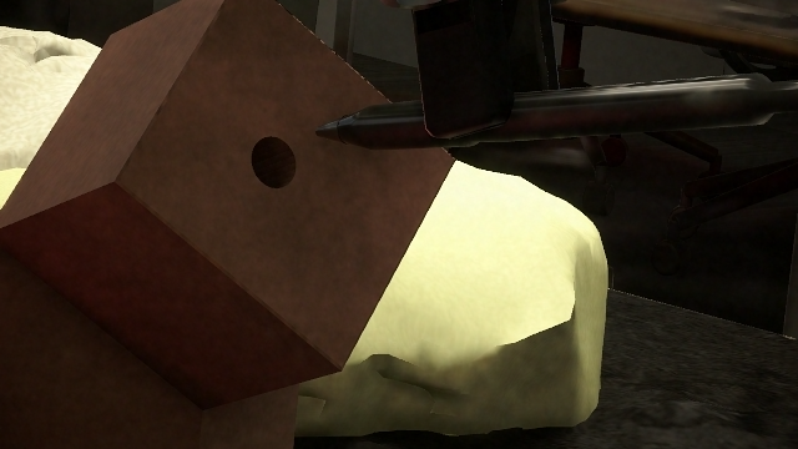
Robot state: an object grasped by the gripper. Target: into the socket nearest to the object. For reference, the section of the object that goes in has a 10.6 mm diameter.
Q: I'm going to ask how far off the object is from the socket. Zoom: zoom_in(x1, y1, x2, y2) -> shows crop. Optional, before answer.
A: zoom_in(170, 0, 420, 250)
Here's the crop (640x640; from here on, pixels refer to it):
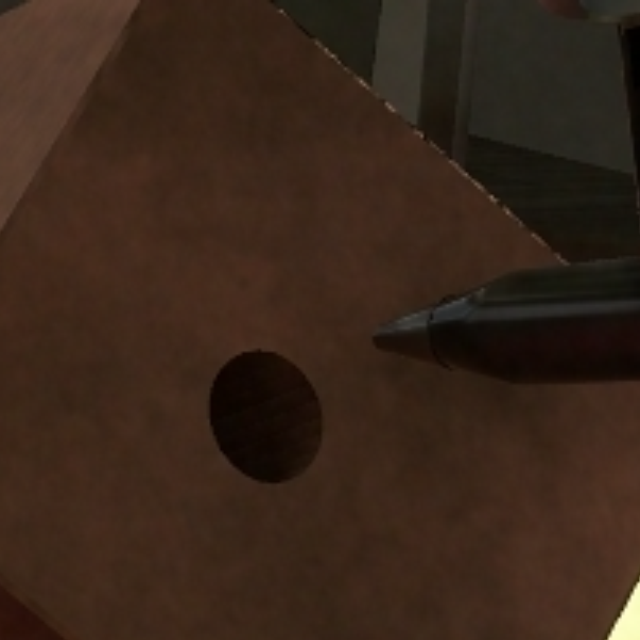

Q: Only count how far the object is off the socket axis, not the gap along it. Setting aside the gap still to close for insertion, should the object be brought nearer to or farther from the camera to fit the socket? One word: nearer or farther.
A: nearer

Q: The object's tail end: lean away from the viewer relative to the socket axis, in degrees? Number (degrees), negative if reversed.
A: +2.8
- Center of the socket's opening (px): [266, 416]
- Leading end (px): [381, 338]
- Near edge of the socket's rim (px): [214, 437]
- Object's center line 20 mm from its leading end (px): [532, 327]
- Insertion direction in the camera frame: [-0.57, 0.19, 0.80]
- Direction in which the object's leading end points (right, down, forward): [-0.66, 0.03, 0.75]
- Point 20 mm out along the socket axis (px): [390, 368]
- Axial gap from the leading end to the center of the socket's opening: 14.5 mm
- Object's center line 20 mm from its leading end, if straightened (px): [510, 287]
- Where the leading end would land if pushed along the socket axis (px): [292, 374]
